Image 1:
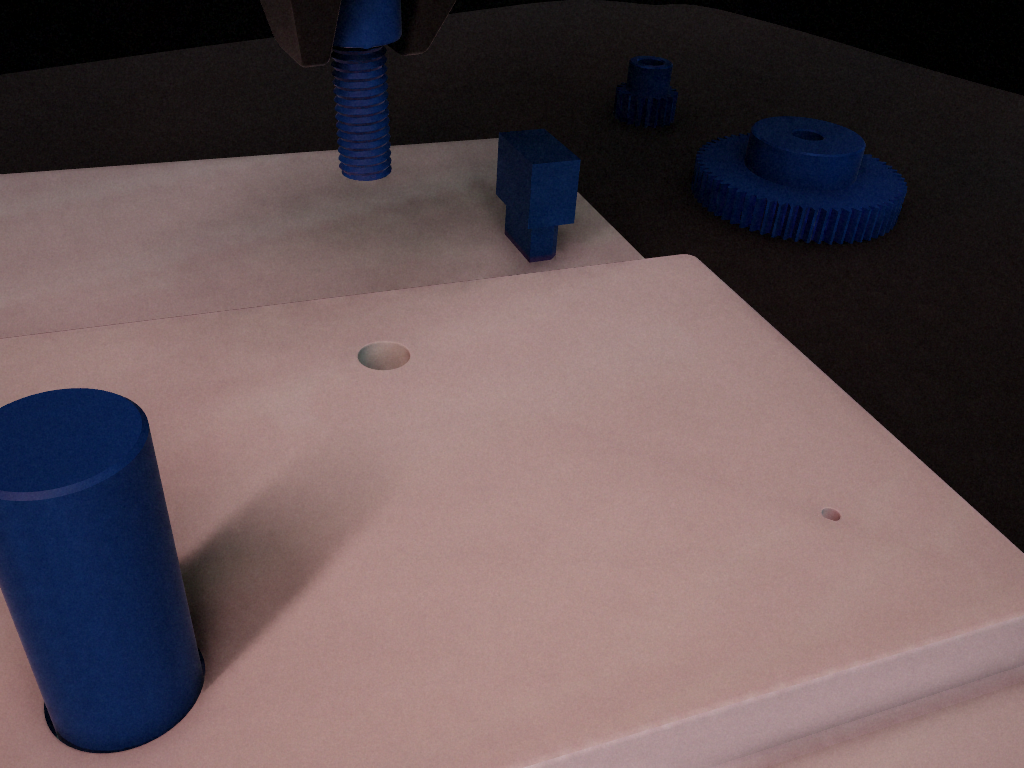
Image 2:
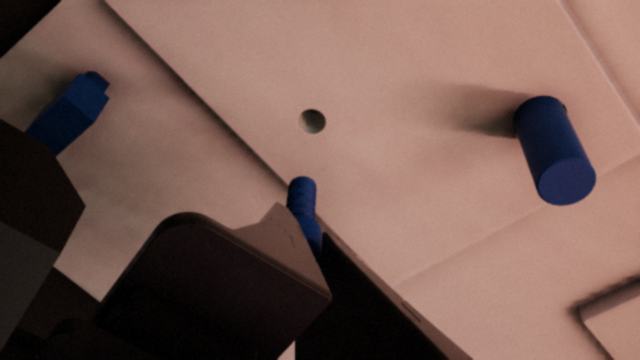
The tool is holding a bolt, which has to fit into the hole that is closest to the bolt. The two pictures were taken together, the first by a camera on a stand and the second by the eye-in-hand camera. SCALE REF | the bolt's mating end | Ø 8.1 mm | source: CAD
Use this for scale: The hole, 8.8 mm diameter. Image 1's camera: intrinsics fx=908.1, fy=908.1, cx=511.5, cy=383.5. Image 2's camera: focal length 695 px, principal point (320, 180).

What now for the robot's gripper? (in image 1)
Move the bolt 2.0 mm right and 1.6 mm to the near side. Then push it straight in.
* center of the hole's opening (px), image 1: (383, 355)
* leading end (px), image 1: (365, 170)
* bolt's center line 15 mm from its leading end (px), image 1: (359, 73)
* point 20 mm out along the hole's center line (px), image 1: (381, 253)
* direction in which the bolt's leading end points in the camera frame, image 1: [-0.04, 0.81, 0.58]
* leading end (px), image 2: (302, 187)
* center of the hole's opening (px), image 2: (311, 121)
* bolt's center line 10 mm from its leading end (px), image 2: (300, 208)
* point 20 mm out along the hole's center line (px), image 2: (307, 154)
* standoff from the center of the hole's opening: 33.6 mm
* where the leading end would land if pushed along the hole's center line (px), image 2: (310, 128)
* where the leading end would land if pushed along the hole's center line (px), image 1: (372, 350)
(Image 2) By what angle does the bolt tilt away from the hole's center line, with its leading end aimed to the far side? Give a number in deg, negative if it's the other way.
-0.9
